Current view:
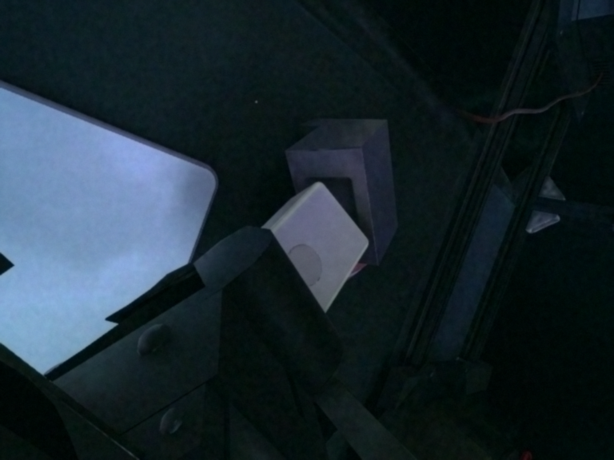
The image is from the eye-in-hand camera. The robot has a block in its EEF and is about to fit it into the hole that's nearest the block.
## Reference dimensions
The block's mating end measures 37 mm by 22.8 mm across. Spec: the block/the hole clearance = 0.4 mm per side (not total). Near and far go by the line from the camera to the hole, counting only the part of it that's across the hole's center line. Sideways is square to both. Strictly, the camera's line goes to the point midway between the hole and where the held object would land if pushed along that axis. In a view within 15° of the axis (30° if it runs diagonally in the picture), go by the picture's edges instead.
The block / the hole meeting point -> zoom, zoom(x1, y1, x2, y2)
zoom(250, 120, 410, 280)
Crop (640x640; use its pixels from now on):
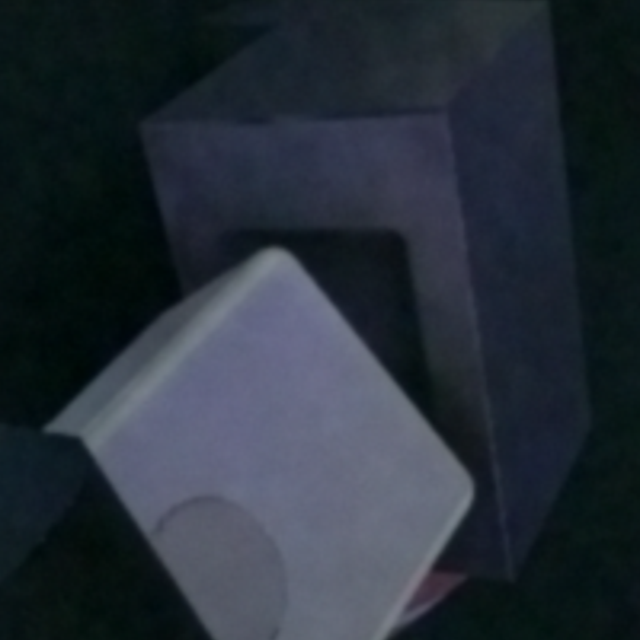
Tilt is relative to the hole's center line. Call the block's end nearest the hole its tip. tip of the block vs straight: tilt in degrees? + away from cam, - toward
-8°
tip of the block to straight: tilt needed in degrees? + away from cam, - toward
+8°
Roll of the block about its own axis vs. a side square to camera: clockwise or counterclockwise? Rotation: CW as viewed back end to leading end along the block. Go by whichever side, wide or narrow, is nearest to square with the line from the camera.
Clockwise
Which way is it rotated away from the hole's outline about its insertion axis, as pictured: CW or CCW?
CCW
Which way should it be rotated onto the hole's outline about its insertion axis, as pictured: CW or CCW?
CW
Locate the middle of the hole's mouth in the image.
[335, 375]
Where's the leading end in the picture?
[325, 393]
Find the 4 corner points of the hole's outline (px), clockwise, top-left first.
[213, 230], [403, 227], [451, 515], [279, 498]
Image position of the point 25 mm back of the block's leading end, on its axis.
[208, 530]
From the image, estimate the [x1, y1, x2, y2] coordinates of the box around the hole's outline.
[213, 227, 451, 515]
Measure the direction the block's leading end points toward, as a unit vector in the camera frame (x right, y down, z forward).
[0.53, -0.59, 0.60]
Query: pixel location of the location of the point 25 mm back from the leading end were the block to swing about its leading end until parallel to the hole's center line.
[226, 517]
